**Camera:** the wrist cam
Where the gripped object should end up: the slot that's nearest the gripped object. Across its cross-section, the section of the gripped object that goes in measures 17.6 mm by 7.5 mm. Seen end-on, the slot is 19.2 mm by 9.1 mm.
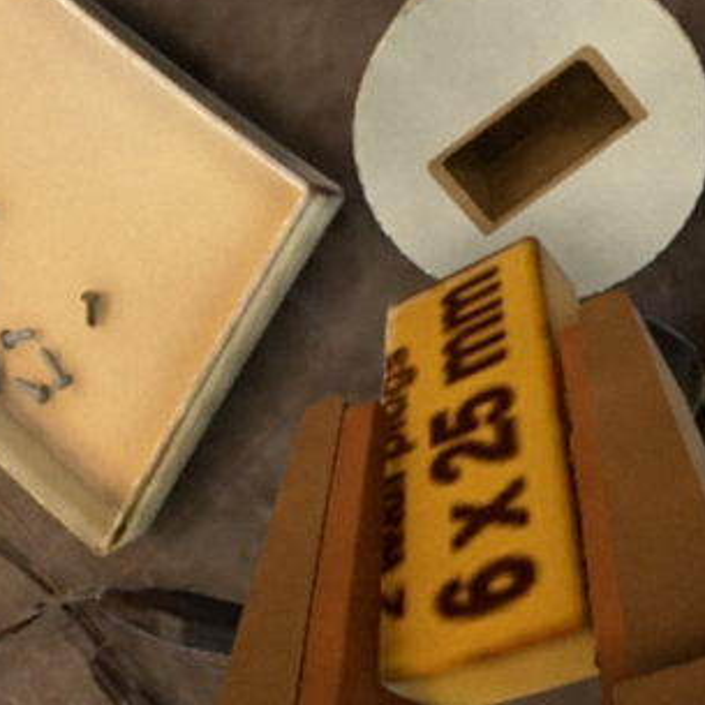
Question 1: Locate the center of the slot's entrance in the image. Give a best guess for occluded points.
[536, 140]
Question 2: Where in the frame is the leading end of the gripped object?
[479, 288]
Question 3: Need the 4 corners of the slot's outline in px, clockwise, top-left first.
[438, 162], [584, 52], [634, 119], [491, 225]
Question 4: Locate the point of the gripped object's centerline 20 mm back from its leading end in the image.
[484, 443]
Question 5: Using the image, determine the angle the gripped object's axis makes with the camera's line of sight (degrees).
40
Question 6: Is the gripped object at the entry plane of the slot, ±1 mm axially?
No
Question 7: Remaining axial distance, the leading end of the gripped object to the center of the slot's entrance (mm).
9 mm
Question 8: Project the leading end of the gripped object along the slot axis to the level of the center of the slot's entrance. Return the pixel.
[477, 252]
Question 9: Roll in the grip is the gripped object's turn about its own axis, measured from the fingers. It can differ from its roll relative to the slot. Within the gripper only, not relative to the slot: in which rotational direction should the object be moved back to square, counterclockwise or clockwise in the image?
Clockwise
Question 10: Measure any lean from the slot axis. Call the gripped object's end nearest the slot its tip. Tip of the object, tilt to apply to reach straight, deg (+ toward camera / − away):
-15°
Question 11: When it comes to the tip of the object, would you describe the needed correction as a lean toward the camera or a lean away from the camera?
Away
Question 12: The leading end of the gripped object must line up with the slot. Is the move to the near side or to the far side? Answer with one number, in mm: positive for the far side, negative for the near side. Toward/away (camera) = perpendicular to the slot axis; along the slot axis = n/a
-12
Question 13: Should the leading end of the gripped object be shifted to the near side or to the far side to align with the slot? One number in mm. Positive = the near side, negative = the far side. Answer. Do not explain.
12
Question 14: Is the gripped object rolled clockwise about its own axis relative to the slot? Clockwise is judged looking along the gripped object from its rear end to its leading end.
Yes
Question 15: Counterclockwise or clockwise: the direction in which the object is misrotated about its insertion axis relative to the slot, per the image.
clockwise
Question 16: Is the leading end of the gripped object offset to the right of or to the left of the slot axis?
Left
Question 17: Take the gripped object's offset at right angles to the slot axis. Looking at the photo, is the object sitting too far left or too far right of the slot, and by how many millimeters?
Too far left, 8 mm
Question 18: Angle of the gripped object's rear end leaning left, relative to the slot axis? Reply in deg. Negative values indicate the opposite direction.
2
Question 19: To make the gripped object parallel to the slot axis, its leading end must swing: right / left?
Left
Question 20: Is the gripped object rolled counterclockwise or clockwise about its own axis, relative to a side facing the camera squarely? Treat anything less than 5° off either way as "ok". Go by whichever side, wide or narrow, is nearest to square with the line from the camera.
Counterclockwise
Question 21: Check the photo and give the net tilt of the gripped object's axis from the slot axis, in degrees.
15
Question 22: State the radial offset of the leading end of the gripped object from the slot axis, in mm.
14
